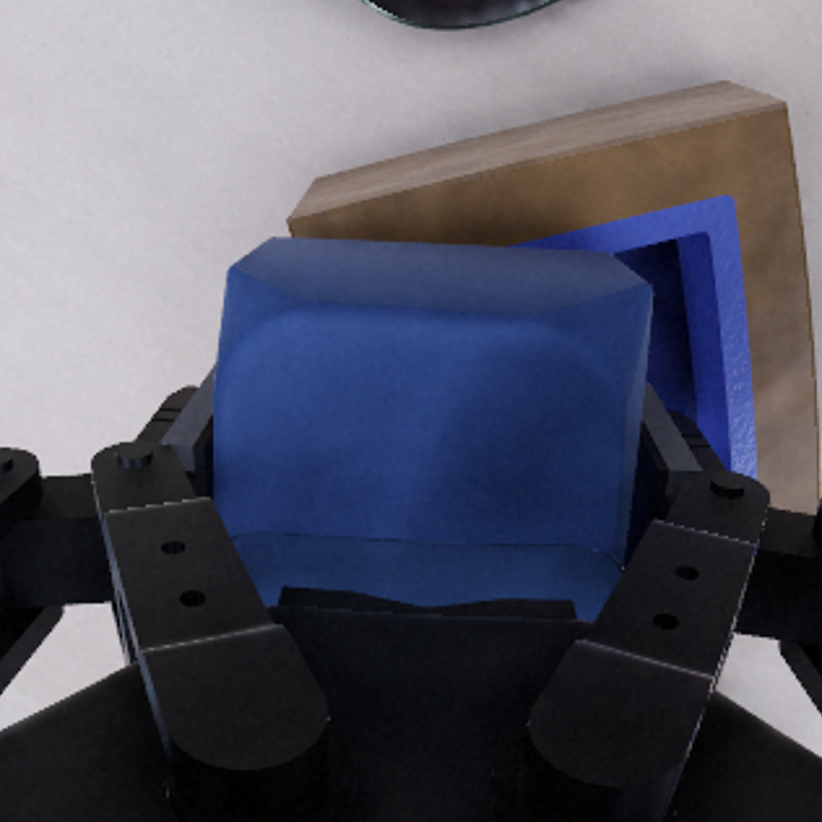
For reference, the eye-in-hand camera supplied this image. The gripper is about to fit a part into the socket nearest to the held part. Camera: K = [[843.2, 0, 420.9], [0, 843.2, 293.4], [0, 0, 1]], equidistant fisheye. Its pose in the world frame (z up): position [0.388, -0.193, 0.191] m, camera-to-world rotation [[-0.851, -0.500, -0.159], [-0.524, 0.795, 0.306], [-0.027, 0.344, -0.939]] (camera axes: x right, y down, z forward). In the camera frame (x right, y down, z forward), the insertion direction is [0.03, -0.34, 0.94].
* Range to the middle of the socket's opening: 17.6 cm

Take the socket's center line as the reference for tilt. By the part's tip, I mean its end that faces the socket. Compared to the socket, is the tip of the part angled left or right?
Left.

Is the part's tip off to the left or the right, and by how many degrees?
The left, 2°

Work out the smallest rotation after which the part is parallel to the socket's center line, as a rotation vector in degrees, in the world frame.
[-8, -4, 0]
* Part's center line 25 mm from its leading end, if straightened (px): (429,482)
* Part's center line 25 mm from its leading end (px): (431,463)

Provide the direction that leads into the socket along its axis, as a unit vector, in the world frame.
[0.00, 0.00, -1.00]
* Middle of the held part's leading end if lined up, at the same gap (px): (582,439)
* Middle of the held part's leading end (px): (431,413)
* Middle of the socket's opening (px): (577,420)

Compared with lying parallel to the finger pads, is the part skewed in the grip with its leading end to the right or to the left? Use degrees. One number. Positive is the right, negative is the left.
0

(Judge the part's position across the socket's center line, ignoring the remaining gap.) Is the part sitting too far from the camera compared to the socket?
No

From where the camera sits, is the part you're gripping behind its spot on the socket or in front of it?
In front

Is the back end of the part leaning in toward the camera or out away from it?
toward

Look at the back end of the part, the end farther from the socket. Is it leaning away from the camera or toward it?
Toward it

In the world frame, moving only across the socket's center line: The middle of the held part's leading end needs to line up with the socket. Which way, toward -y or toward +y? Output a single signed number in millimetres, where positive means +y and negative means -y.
-10.7

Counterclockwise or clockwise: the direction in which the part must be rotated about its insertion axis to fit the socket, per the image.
counterclockwise
